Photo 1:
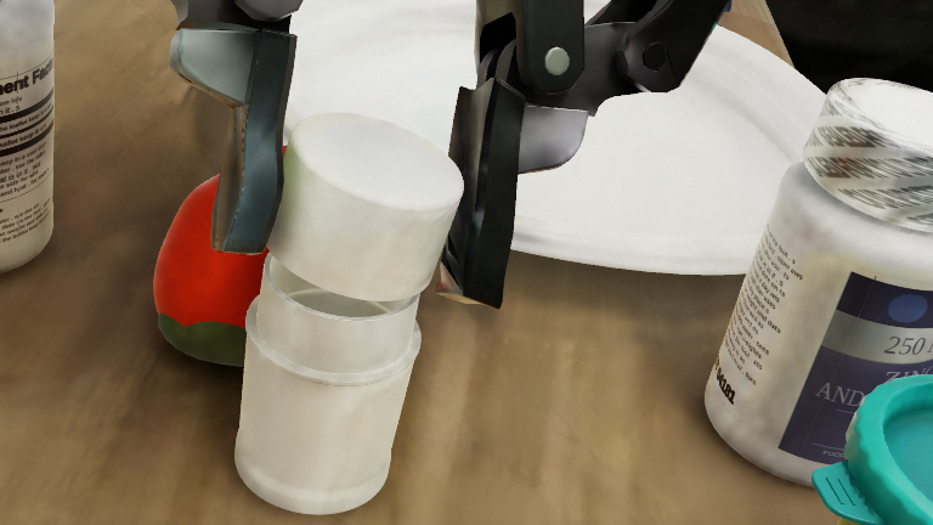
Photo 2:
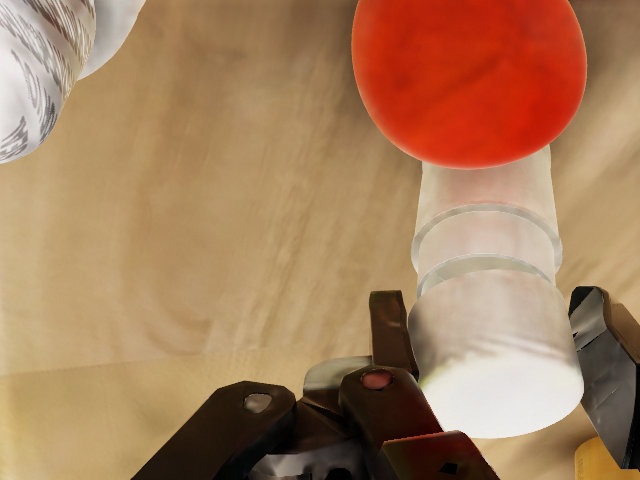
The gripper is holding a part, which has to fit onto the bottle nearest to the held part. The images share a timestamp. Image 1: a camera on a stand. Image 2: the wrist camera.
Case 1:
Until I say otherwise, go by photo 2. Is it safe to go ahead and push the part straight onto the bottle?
Not yet. Swing the part's rear end 8.9° left and 2.0° to the near side, pivoting on its leading end. Then guide it straight on.
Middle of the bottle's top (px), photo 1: (343, 272)
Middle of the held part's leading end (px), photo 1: (347, 247)
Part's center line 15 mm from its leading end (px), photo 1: (372, 178)
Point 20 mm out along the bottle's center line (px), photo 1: (358, 178)
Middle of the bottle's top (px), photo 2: (484, 299)
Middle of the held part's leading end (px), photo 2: (485, 318)
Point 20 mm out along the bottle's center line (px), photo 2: (483, 378)
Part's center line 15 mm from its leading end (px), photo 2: (496, 380)
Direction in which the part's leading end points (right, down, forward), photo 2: [0.00, -0.75, 0.66]
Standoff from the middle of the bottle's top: 5.3 mm
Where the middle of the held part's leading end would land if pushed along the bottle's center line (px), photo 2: (485, 298)
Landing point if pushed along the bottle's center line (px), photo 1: (344, 271)
